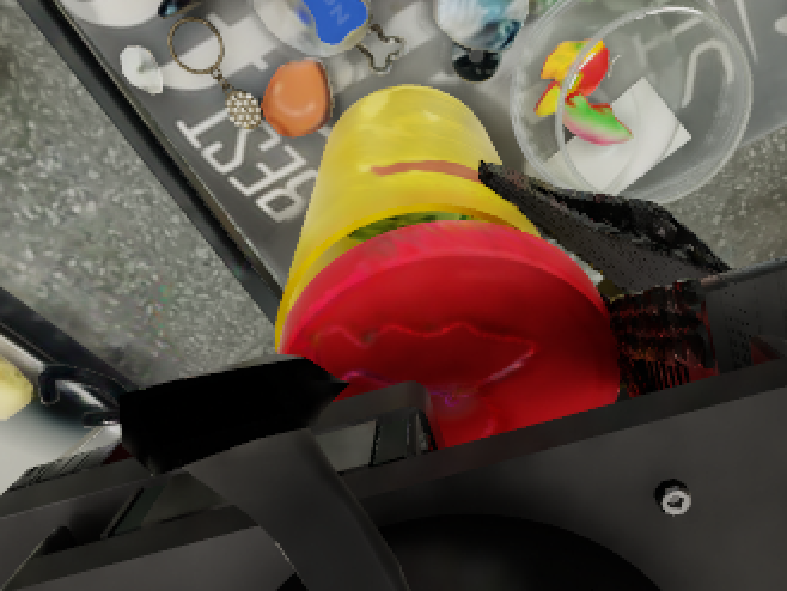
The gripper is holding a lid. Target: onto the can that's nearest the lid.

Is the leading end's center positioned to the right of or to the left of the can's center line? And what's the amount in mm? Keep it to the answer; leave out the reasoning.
right, 4.3 mm
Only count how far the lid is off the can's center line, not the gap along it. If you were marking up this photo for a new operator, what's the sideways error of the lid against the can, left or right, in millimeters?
Right, 4.3 mm
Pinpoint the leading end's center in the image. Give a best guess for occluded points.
(446, 366)
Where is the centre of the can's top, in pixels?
(427, 346)
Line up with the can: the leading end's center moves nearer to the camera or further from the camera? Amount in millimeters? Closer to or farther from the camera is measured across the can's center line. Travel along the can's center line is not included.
nearer, 1.5 mm
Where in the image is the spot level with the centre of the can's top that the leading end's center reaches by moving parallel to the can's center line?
(443, 349)
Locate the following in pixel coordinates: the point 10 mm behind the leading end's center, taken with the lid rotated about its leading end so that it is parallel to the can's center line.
(450, 388)
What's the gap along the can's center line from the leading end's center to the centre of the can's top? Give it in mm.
8.6 mm
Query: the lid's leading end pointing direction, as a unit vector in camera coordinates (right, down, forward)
[-0.09, -0.57, 0.81]
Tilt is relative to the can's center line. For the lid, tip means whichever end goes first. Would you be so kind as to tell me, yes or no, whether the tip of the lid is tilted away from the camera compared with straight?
No
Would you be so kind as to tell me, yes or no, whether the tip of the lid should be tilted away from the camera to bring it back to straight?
Yes
